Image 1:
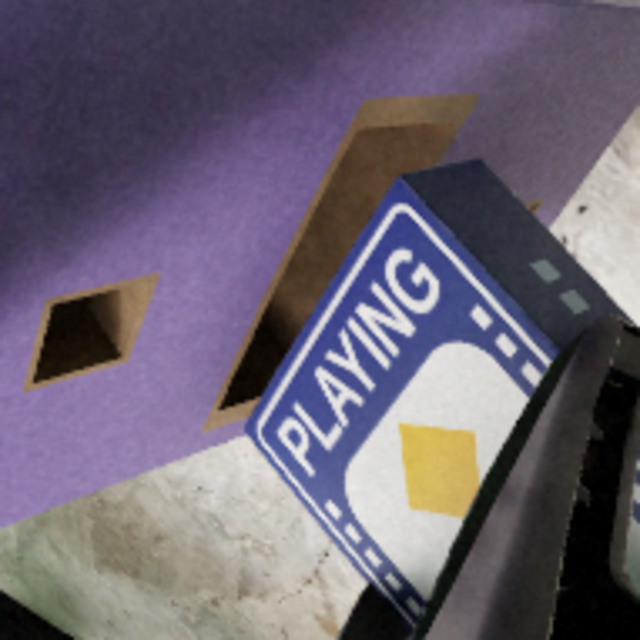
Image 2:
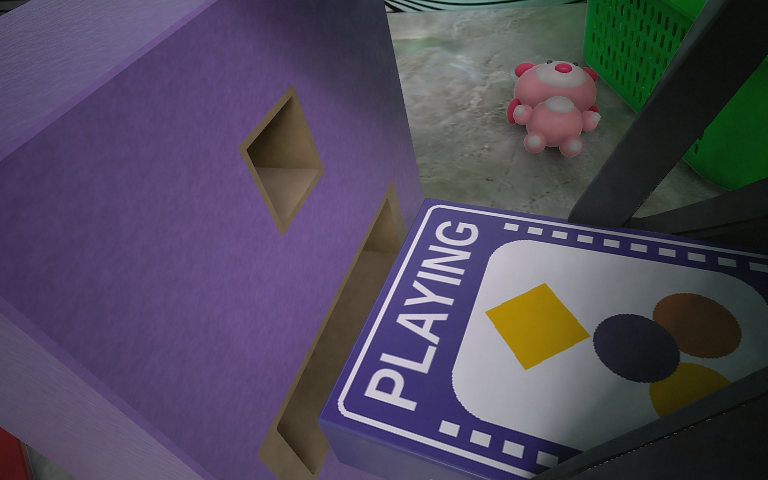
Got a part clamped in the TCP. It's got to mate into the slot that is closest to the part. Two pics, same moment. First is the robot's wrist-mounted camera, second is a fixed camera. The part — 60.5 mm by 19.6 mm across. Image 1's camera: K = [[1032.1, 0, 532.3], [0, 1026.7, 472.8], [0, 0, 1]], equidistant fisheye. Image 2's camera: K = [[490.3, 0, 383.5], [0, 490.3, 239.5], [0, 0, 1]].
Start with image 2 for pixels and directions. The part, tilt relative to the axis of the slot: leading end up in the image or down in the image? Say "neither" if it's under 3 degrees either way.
Up
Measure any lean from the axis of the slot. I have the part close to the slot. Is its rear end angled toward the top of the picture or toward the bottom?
Bottom
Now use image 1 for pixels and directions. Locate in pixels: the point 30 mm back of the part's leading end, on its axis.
(469, 439)
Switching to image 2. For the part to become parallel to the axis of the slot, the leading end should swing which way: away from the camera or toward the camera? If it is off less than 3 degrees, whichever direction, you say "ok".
ok
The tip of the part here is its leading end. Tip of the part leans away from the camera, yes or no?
No
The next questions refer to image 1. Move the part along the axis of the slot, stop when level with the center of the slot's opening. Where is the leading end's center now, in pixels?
(322, 268)
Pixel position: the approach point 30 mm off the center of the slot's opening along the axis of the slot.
(438, 404)
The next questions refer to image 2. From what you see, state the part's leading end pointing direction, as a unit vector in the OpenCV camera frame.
[-0.92, -0.17, 0.36]
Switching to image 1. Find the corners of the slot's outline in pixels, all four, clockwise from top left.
(357, 128), (457, 121), (307, 381), (217, 411)
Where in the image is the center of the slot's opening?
(327, 273)
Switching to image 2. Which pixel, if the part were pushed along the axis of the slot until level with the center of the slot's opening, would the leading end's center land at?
(355, 310)
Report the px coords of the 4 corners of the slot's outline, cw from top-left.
(387, 197), (403, 255), (313, 476), (275, 429)
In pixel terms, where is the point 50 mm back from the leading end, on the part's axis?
(628, 376)
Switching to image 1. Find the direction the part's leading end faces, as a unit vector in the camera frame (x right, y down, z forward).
[-0.65, -0.75, 0.11]
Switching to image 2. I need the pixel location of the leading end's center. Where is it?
(385, 315)
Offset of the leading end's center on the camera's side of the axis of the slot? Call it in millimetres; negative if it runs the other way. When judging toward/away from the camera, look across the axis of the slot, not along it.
0.7
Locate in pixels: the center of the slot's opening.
(354, 321)
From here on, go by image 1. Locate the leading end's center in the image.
(349, 300)
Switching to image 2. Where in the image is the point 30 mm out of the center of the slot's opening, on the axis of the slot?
(484, 342)
